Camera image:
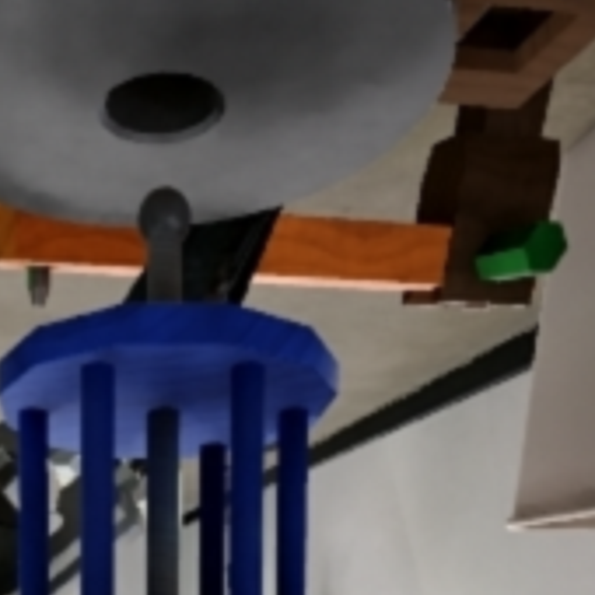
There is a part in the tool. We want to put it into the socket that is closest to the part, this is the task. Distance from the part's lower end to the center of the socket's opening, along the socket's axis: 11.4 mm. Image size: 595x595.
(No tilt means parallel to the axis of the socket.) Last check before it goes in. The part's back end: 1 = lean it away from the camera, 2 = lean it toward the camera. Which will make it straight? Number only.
1
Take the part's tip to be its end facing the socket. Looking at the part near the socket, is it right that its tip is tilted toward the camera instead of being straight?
No
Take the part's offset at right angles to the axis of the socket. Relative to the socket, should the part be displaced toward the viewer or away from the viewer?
Away from the viewer
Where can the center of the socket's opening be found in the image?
[161, 110]
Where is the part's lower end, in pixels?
[164, 190]
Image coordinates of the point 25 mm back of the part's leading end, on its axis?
[163, 364]
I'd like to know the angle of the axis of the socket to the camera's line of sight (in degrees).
63°
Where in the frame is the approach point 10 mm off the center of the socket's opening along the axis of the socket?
[161, 185]
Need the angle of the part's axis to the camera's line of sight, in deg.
60°
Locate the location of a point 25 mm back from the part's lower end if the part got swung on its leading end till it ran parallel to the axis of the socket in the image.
[163, 371]
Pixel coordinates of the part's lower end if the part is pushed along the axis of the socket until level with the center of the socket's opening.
[164, 104]
